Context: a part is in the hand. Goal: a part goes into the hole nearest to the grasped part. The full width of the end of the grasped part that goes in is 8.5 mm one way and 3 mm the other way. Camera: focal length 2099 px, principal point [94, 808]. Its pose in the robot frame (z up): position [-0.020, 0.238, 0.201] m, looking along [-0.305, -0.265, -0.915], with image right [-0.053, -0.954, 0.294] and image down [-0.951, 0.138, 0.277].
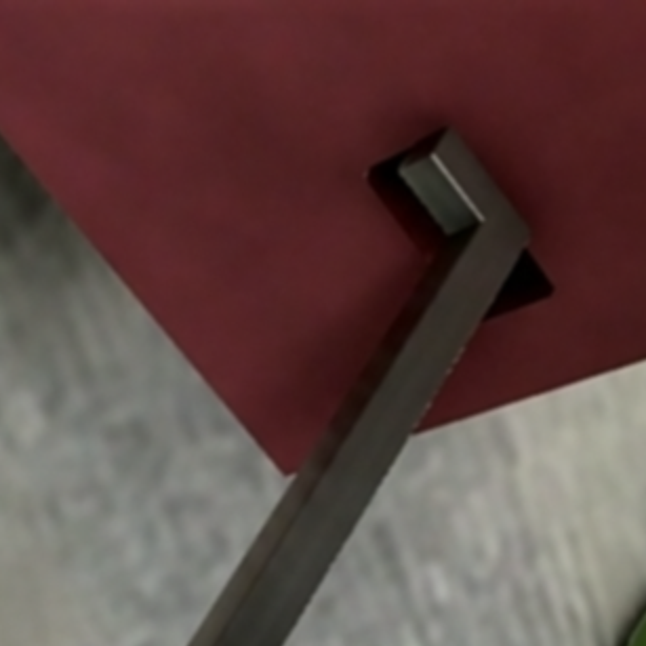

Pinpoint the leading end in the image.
[476, 186]

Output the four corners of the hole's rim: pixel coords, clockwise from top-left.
[359, 172], [442, 132], [558, 293], [474, 324]

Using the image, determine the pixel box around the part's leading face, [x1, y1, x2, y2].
[414, 121, 536, 249]

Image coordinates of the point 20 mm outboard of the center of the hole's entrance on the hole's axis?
[314, 454]

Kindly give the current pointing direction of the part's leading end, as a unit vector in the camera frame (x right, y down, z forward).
[0.48, -0.75, 0.45]

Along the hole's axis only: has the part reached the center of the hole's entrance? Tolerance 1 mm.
Yes

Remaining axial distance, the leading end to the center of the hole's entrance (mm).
0.4 mm

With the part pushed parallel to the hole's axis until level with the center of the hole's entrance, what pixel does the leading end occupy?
[479, 182]

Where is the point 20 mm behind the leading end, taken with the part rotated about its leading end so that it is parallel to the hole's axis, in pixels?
[328, 412]

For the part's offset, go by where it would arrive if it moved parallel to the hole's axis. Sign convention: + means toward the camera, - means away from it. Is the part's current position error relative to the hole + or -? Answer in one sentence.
The error is +.

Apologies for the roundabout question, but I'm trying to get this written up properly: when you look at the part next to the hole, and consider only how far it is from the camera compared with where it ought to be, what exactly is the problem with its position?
It's too close to the camera

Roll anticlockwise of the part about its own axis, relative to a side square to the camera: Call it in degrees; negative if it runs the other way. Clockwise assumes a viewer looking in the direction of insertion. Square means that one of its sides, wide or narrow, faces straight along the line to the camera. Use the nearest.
-25.6

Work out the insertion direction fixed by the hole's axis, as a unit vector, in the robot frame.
[0.55, -0.69, -0.48]

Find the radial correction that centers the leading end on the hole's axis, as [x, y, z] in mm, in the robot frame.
[-3.0, -0.2, -3.0]

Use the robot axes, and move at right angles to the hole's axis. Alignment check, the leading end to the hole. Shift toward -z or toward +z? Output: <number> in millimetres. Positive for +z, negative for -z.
-3.0

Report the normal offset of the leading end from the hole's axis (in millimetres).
4.3
